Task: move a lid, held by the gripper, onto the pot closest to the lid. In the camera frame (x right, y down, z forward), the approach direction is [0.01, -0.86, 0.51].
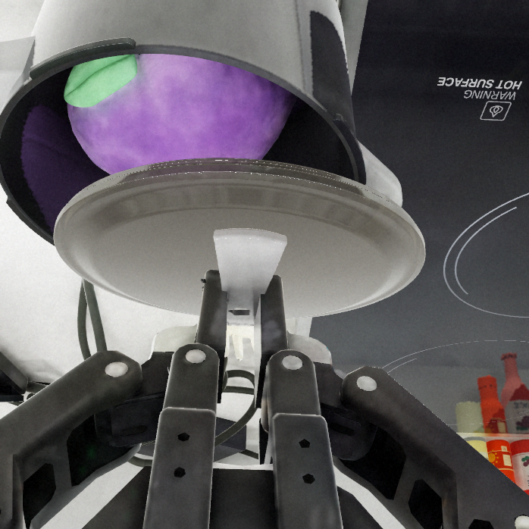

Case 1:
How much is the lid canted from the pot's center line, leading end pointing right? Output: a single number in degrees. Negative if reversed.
-1
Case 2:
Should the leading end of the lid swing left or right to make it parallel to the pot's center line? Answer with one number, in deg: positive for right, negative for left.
1
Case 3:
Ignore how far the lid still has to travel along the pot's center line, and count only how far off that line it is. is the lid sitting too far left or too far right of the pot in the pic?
too far right
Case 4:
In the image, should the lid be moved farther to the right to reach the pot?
No
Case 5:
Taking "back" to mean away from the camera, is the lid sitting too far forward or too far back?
too far back
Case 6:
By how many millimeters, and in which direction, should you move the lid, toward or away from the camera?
4.5 mm toward the camera
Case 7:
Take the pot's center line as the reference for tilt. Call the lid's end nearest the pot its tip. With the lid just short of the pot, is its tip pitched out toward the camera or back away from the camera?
Out toward the camera
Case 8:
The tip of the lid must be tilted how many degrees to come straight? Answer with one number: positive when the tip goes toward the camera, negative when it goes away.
-10°
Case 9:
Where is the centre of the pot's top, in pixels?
(182, 193)
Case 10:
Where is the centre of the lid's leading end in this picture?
(243, 250)
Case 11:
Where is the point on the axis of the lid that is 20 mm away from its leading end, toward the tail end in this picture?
(240, 310)
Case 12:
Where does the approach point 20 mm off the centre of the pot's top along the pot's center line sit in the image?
(176, 245)
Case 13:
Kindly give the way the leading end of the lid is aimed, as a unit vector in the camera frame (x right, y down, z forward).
[0.02, -0.94, 0.35]
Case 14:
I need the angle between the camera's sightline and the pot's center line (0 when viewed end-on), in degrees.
52°
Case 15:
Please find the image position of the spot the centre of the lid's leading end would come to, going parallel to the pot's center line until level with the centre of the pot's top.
(245, 208)
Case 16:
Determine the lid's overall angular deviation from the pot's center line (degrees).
10°
